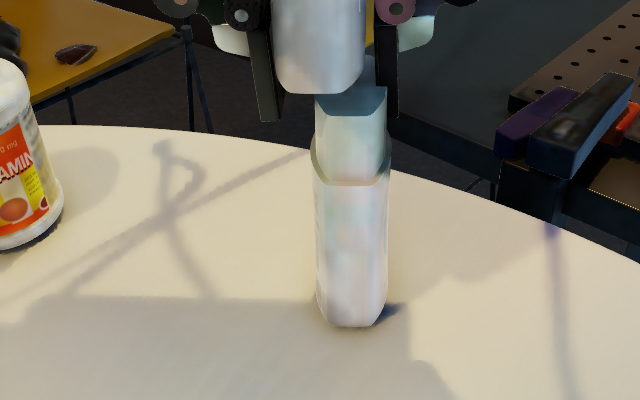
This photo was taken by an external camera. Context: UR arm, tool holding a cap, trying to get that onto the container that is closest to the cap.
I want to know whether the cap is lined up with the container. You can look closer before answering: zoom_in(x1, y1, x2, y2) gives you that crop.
zoom_in(170, 0, 430, 260)
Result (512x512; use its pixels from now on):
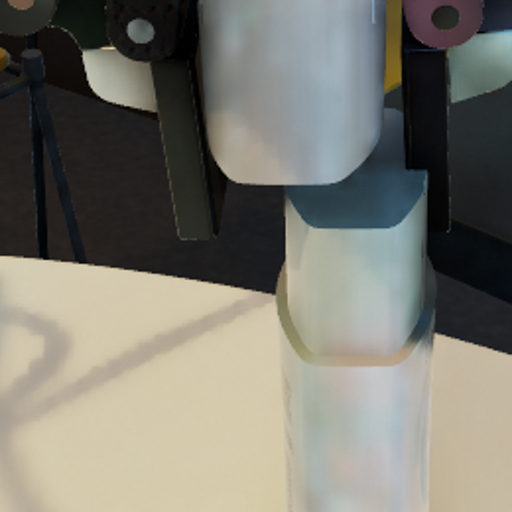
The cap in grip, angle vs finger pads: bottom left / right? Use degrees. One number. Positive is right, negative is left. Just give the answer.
-3
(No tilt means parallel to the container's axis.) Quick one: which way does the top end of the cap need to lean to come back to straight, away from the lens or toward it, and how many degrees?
Toward the lens, 6°
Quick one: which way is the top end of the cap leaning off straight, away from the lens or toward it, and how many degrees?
Away from the lens, 6°
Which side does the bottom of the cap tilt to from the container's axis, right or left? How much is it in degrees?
1° left
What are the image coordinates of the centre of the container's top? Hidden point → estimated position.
(355, 163)
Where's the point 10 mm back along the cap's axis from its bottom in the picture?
(294, 67)
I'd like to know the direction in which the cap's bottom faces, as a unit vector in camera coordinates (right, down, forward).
[0.02, 0.83, 0.56]
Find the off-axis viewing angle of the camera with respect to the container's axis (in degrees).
59
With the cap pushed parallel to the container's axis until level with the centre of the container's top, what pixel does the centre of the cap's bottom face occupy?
(297, 163)
